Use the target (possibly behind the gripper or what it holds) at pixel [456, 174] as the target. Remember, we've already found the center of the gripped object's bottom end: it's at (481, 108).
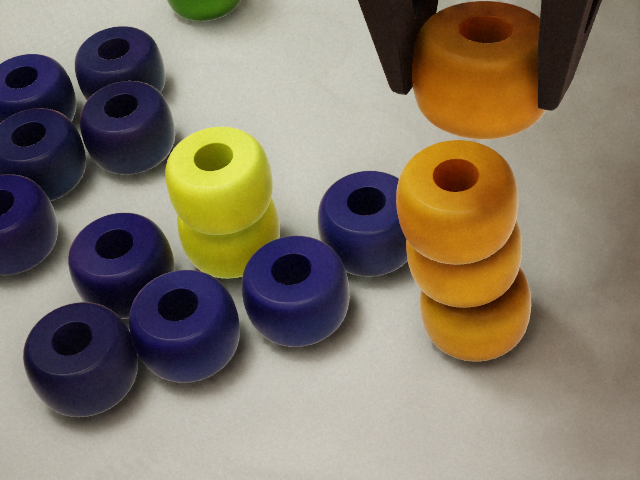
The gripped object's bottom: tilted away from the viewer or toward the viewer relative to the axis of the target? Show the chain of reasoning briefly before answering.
Bottom at (481, 108)
10 mm back along its center line: (483, 66)
If it were straight, that would be at (480, 70)
The difference has a component of 5.3 px away from the viewer
At about 3.29 px/mm, that's 5.3 / 3.29 = 1.6 mm
Its top leans asin(1.6 / 10) = 9° that way, so its bottom points toward the viewer
So: Toward
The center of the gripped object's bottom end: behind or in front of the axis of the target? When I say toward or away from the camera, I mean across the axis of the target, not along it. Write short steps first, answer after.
Bottom at (481, 108), target at (456, 174)
Gap along the axis ≈ 30.0 mm
Pushed straight on, it lands at (482, 206)
Its miss has a component of 32.9 px toward the viewer
Scale that way ≈ 3.18 px/mm
Offset = 32.9 / 3.18 = 10.3 mm
So: In front
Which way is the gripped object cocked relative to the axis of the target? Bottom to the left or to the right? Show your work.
Bottom at (481, 108)
10 mm back along its center line: (483, 66)
If it were straight, that would be at (480, 70)
The difference has a component of 3.0 px to the right
At about 5.05 px/mm, that's 3.0 / 5.05 = 0.6 mm
Its top leans asin(0.6 / 10) = 3° that way, so its bottom points to the left
So: Left
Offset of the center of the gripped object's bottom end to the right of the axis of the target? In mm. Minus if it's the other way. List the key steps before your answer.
Bottom at (481, 108), target at (456, 174)
Gap along the axis ≈ 30.0 mm
Pushed straight on, it lands at (482, 206)
Its miss has a component of 25.7 px to the right
Scale that way ≈ 4.41 px/mm
Offset = 25.7 / 4.41 = 5.8 mm
So: 5.8
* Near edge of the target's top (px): (456, 214)
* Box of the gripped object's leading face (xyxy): [419, 75, 544, 143]
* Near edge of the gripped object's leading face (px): (483, 144)
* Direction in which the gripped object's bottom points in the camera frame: [0.04, 0.77, 0.64]
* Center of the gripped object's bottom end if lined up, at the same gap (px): (452, 75)
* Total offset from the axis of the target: 11.9 mm
